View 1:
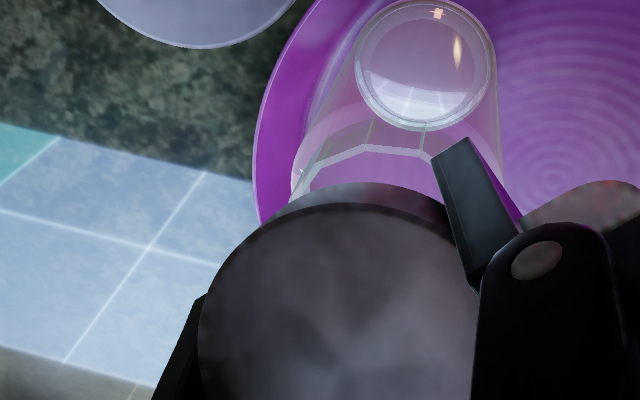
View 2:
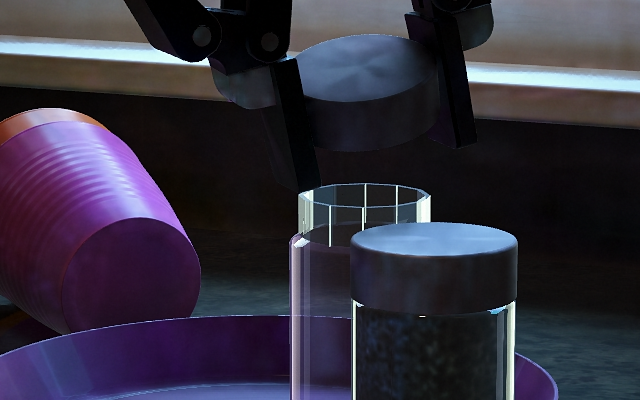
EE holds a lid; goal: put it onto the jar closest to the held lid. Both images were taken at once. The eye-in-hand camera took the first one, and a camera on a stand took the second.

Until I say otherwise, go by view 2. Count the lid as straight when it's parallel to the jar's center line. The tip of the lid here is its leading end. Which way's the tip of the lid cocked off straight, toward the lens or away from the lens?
Away
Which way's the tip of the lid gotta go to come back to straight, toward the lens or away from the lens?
Toward
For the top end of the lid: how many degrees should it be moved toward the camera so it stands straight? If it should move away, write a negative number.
-18.7°
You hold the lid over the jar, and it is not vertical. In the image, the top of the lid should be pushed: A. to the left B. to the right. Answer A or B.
B
